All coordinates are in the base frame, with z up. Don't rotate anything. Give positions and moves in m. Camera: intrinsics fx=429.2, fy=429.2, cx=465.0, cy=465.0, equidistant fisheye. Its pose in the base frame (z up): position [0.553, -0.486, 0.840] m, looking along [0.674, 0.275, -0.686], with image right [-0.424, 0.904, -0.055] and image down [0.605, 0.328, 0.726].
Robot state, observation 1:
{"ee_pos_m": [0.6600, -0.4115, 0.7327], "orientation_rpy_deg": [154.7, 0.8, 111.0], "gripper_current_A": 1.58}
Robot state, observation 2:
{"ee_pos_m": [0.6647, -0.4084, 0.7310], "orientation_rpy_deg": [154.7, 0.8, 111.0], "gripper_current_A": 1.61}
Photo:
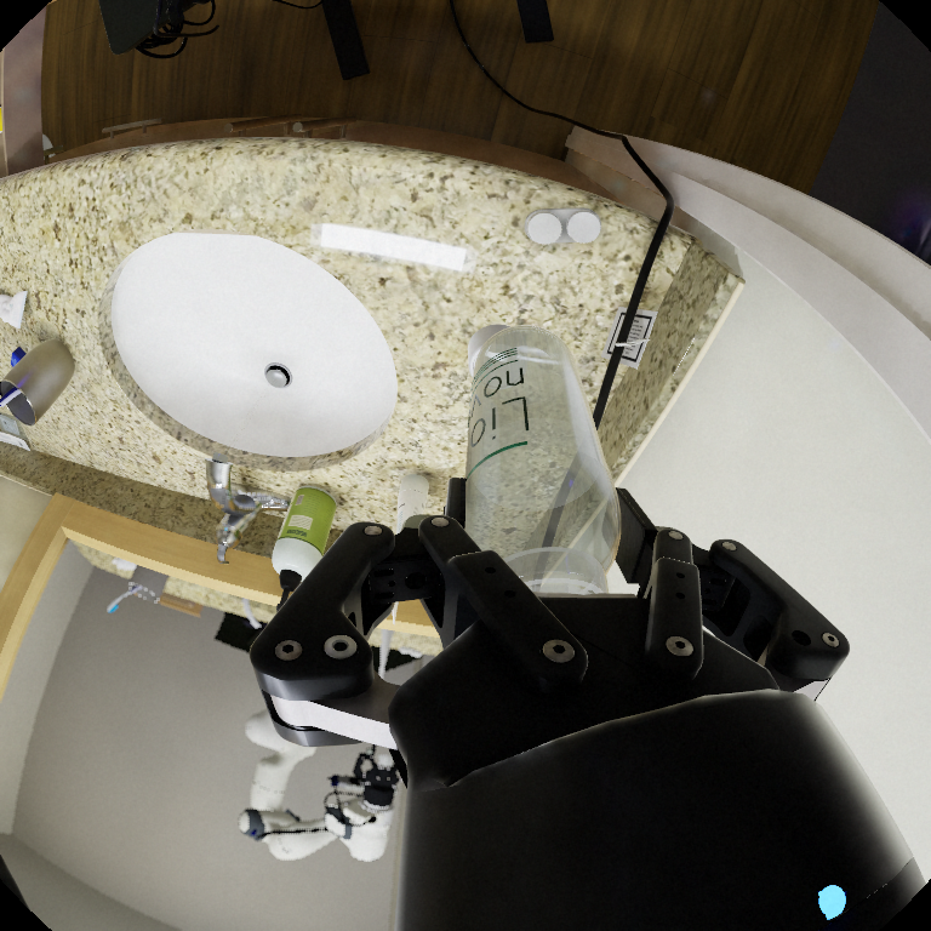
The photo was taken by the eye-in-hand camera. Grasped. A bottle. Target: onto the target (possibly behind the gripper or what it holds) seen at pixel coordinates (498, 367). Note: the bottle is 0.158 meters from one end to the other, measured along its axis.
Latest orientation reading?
[154.7, 0.8, 111.0]

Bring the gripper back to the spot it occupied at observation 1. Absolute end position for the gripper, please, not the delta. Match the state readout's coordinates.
[0.6600, -0.4115, 0.7327]

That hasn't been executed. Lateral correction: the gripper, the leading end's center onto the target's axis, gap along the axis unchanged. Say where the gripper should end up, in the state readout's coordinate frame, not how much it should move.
[0.6753, -0.4194, 0.7310]

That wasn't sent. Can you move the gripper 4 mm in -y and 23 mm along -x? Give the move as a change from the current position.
[-0.0230, -0.0040, 0.0000]
